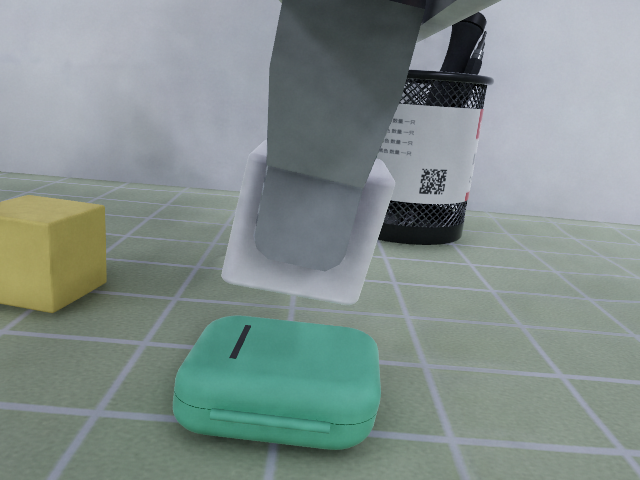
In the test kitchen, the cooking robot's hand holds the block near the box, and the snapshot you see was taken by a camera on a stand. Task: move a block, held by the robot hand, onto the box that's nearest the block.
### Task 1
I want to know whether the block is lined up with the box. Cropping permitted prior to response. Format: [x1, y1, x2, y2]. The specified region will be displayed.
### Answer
[90, 90, 480, 480]
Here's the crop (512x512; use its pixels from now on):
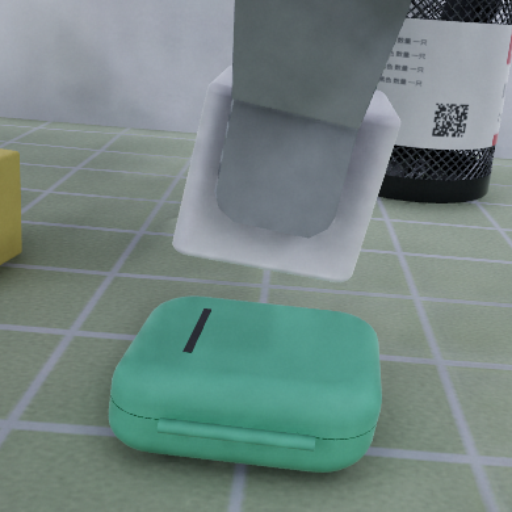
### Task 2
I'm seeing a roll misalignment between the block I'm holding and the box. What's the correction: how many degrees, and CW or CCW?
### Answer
2° CW
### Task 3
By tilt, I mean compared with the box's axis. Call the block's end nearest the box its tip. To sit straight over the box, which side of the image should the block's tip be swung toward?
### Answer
Right
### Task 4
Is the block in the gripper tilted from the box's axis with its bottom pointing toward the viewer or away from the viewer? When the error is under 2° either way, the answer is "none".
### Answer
none
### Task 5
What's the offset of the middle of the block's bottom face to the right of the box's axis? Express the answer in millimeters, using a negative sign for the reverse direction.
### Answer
0.1
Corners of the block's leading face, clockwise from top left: (198, 199), (345, 226), (352, 288), (165, 256)
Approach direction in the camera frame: [-0.09, 0.96, 0.28]
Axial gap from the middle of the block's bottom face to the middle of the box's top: 20.9 mm
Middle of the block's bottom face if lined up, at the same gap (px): (266, 238)
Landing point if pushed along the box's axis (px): (259, 336)
